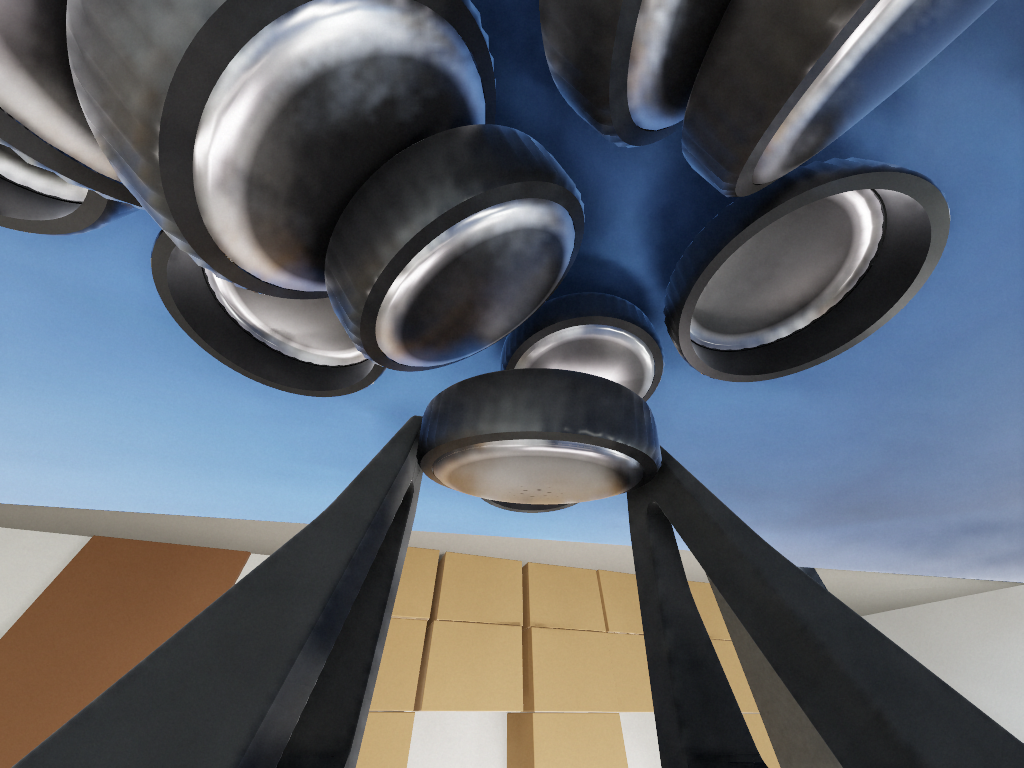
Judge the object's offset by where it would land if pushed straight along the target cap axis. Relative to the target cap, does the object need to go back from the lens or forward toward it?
Back from the lens, 14.6 mm.

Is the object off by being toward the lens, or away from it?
Toward the lens, 14.6 mm.

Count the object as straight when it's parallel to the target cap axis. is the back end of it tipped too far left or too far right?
left

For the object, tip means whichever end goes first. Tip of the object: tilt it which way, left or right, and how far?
5° to the left

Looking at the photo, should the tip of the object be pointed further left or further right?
It should be pointed further left.

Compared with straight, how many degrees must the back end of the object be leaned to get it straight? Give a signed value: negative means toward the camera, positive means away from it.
-13°

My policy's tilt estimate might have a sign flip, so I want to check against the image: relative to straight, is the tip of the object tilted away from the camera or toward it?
The tip is tilted toward the camera.

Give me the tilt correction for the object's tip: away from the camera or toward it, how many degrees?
Away from the camera, 13°

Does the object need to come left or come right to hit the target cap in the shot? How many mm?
Right, 15.4 mm

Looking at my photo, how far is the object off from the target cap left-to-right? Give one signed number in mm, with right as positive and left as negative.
-15.4 mm
